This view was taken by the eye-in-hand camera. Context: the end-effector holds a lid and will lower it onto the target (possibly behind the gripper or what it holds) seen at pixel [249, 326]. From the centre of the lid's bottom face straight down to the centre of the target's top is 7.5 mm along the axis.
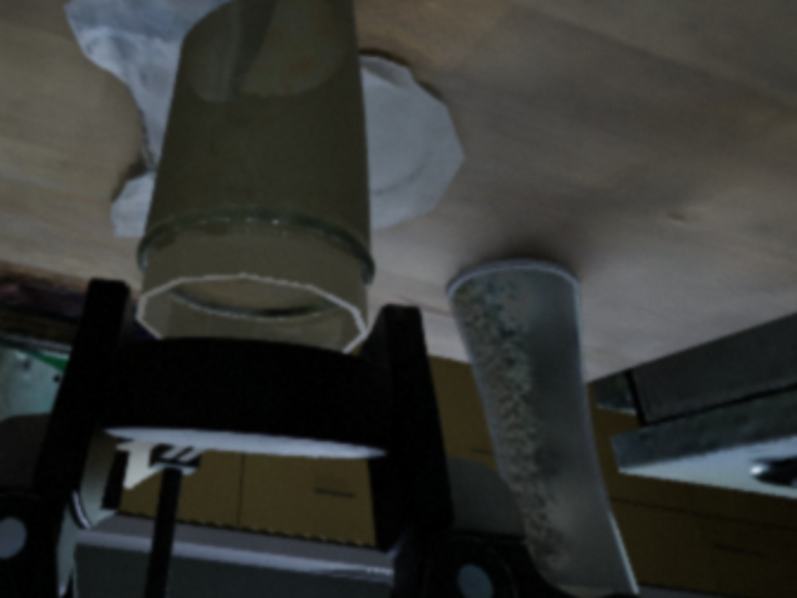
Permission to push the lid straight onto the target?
Not yet. Swing the lid's back end 7.7° to the near side, pivoting on its leading end. Then slide it straight on.
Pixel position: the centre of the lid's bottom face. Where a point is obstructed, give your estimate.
[249, 365]
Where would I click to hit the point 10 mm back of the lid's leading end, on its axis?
[245, 424]
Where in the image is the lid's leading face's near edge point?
[252, 334]
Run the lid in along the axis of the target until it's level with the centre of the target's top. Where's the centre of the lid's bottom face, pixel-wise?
[252, 327]
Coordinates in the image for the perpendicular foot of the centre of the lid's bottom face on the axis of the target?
[246, 365]
